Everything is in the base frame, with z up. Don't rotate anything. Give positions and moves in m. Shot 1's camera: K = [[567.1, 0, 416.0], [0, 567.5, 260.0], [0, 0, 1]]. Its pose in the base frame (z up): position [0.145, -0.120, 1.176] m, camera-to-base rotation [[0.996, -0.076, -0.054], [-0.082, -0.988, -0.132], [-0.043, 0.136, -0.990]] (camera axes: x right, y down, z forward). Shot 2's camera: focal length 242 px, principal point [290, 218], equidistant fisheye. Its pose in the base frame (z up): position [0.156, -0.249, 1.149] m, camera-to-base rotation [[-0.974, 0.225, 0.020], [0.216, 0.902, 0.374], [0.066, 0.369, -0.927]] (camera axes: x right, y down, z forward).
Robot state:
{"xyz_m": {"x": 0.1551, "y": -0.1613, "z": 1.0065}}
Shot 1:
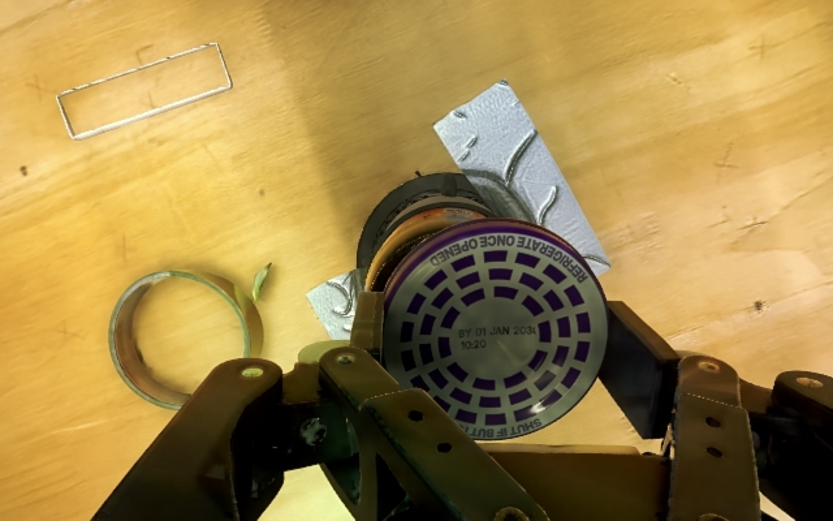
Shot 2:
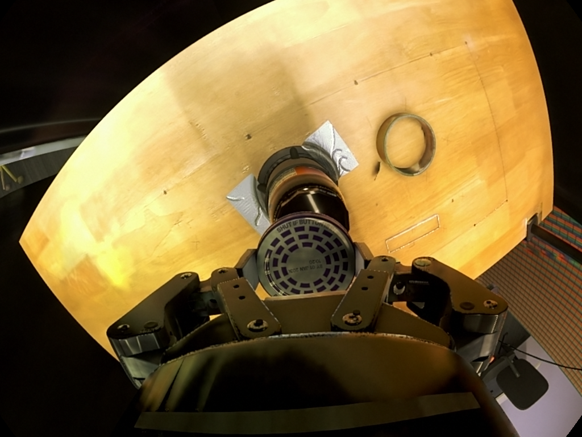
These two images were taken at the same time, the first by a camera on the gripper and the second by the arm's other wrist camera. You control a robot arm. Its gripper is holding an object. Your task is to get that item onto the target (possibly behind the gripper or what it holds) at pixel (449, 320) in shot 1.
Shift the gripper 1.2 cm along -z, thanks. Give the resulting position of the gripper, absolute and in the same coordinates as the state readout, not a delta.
{"x": 0.1551, "y": -0.1613, "z": 0.9945}
